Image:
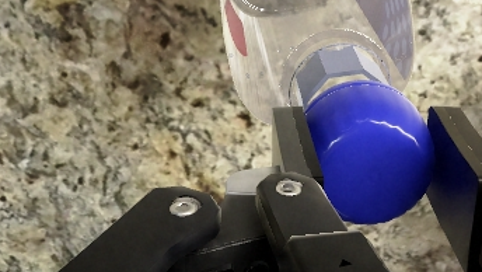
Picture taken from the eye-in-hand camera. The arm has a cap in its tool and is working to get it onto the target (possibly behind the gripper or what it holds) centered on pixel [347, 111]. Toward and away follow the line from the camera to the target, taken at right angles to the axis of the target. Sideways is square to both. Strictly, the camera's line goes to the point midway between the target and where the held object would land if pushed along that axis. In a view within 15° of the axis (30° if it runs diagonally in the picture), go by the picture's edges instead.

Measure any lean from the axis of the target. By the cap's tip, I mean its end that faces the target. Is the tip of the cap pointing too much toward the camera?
No

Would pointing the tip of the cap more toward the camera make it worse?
No

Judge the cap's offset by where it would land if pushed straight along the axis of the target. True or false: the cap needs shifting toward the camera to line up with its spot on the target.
False

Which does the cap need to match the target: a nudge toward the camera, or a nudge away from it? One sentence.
It needs a nudge away from the camera.
